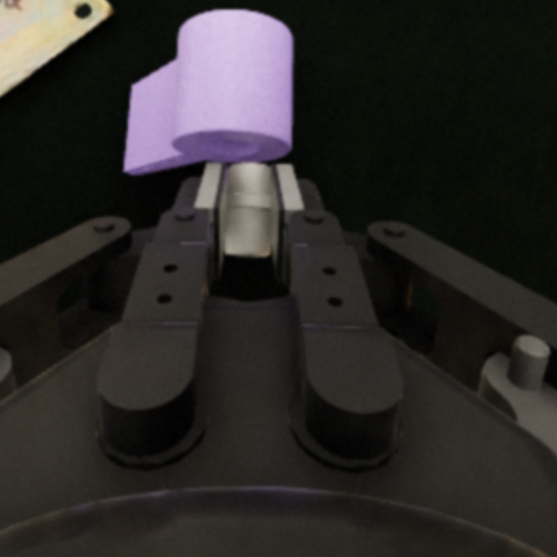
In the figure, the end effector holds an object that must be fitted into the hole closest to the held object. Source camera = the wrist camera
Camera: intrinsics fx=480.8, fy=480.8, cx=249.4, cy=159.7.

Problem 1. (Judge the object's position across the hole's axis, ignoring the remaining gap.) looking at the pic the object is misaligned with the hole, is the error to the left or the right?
to the right
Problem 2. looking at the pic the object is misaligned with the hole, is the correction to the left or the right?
to the left
